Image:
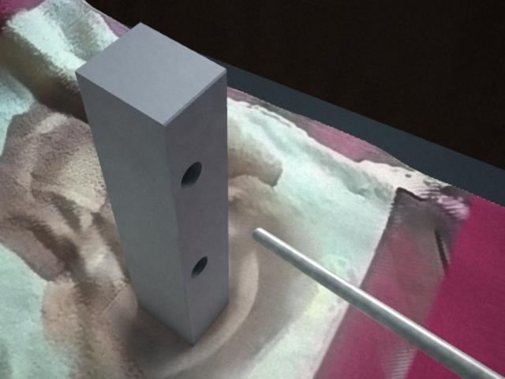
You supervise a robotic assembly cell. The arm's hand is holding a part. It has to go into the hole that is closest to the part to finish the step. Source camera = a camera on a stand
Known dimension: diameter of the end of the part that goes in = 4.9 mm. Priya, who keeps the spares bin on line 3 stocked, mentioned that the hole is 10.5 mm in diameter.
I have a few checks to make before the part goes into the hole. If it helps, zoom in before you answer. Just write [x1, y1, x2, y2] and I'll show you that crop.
[100, 100, 320, 320]
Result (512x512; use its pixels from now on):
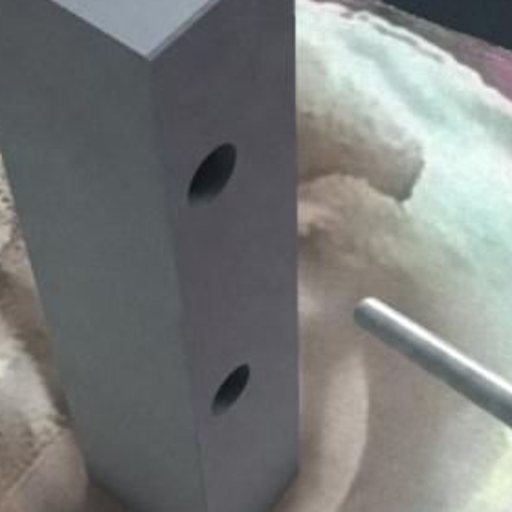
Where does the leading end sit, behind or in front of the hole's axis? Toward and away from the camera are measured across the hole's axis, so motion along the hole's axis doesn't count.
Behind
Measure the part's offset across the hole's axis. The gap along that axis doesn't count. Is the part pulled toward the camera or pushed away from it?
pushed
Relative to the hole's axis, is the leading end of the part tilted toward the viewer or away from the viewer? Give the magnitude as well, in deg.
Away, 2°
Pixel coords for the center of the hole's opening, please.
(212, 176)
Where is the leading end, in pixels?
(360, 308)
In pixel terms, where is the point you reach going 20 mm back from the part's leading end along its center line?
(478, 384)
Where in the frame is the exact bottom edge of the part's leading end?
(351, 322)
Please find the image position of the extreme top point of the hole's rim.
(232, 144)
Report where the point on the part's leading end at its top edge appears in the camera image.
(369, 294)
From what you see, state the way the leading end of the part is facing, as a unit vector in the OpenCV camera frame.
[-0.80, -0.48, 0.36]
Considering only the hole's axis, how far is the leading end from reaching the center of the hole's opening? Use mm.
26.2 mm
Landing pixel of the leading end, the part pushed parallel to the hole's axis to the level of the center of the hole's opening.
(215, 215)
